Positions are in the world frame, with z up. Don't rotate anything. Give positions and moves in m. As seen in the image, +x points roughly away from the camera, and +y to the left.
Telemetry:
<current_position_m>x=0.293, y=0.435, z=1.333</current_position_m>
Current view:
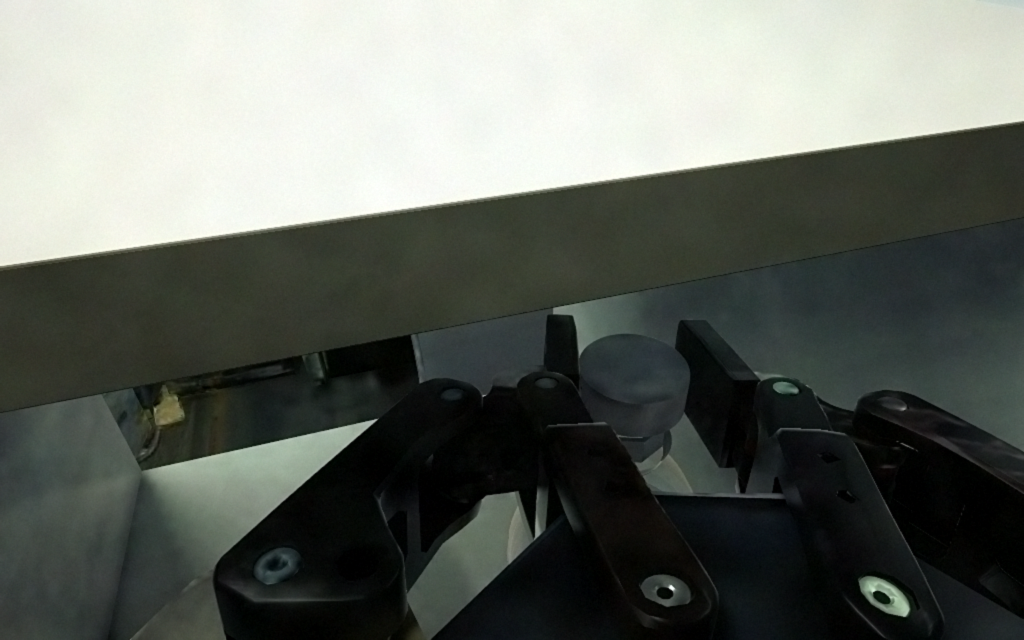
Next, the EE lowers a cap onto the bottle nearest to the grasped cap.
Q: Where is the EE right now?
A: x=0.293, y=0.435, z=1.333

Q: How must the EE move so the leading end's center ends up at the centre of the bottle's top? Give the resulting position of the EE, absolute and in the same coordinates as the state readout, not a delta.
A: x=0.297, y=0.435, z=1.324
